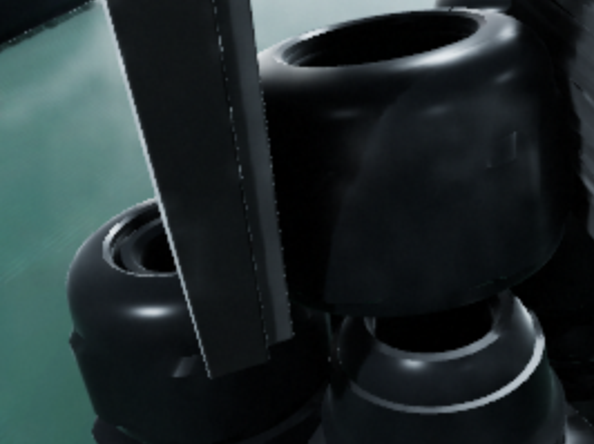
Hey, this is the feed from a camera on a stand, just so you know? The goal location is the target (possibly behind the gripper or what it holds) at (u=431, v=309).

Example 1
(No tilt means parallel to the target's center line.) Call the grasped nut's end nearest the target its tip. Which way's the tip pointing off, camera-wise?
Toward the camera.

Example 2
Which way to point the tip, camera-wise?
Away from the camera.

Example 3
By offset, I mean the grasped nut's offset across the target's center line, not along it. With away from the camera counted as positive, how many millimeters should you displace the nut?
-5.1 mm

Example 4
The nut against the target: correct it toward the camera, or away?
toward the camera

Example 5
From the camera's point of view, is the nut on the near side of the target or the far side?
The far side.

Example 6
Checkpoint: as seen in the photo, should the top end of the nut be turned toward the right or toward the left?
right

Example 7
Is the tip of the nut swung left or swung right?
It's swung right.

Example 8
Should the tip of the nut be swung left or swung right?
It should be swung left.

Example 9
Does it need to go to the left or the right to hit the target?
right

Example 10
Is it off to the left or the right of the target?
left
